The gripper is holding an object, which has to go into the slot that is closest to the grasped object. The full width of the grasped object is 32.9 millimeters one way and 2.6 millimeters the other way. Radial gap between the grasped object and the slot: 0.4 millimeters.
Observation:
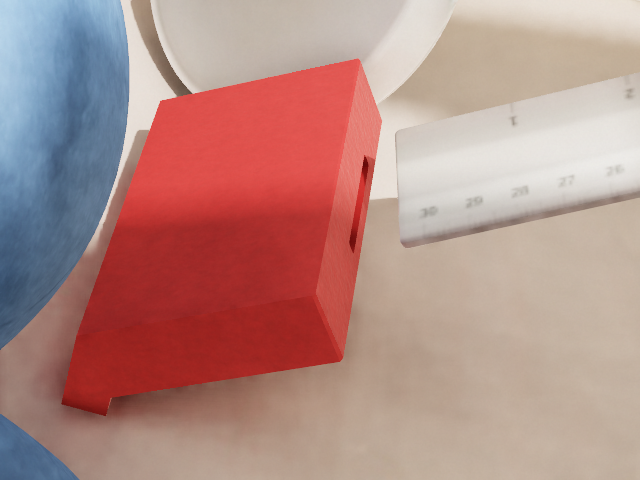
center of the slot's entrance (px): (359,202)
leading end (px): (397,188)
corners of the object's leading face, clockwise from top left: (393,129), (396,137), (402,251), (399,244)
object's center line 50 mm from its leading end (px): (624,136)
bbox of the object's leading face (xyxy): [393, 129, 402, 251]
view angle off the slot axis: 74.7°
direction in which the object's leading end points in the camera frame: [-0.95, 0.21, 0.25]
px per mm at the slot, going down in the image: 4.4
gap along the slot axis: 12.5 mm
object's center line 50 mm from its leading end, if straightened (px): (625,146)
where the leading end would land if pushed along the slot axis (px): (343,199)

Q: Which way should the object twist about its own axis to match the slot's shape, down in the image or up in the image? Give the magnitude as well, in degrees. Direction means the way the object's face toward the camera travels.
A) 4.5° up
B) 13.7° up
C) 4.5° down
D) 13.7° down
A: B

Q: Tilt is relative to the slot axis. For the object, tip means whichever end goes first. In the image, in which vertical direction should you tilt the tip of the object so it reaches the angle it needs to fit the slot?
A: Up

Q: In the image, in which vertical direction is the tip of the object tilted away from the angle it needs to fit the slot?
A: Down

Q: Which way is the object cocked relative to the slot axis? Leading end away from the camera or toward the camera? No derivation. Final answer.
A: toward

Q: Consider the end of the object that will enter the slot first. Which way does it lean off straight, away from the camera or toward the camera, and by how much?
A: Toward the camera, 2.6°

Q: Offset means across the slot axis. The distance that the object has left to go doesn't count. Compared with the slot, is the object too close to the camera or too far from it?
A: Too close
